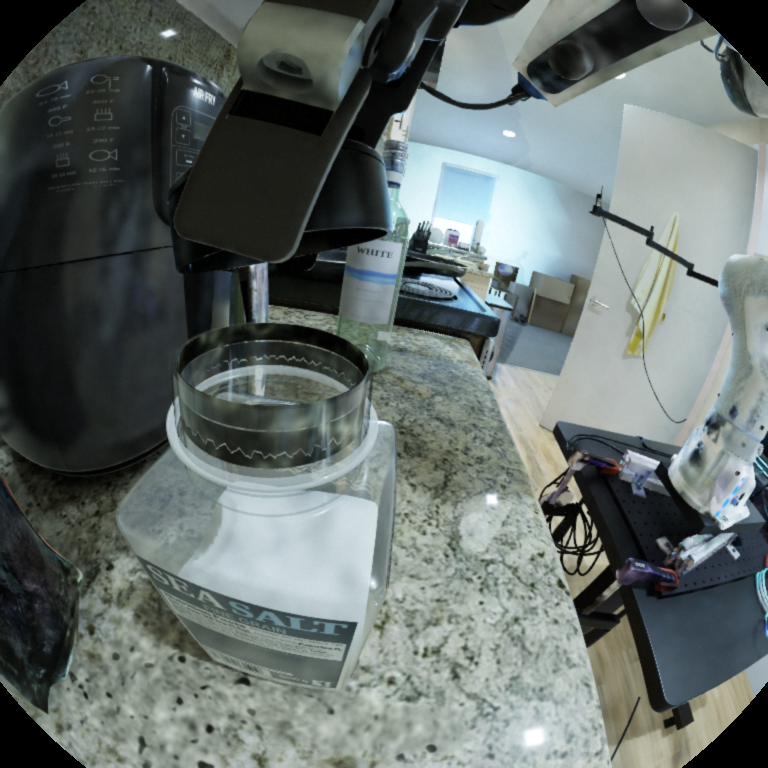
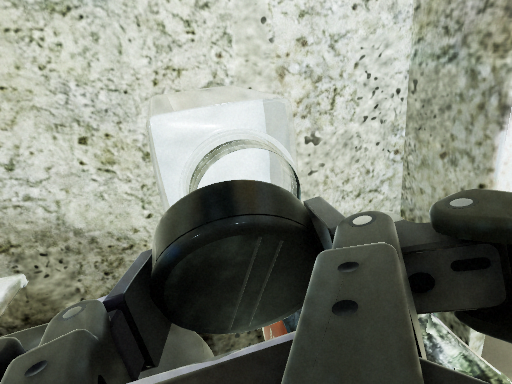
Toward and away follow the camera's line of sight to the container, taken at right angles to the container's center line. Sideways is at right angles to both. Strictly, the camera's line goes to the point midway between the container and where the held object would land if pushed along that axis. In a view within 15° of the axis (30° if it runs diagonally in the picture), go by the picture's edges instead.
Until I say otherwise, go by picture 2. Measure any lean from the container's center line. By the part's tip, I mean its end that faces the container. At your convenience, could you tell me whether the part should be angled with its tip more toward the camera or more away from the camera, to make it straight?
Away
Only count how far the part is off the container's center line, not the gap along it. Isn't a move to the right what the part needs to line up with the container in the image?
Yes
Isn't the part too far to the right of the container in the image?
No
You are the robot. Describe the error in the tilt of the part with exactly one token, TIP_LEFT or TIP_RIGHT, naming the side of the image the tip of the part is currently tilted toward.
TIP_RIGHT
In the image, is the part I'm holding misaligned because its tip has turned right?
Yes
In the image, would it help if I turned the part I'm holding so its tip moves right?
No
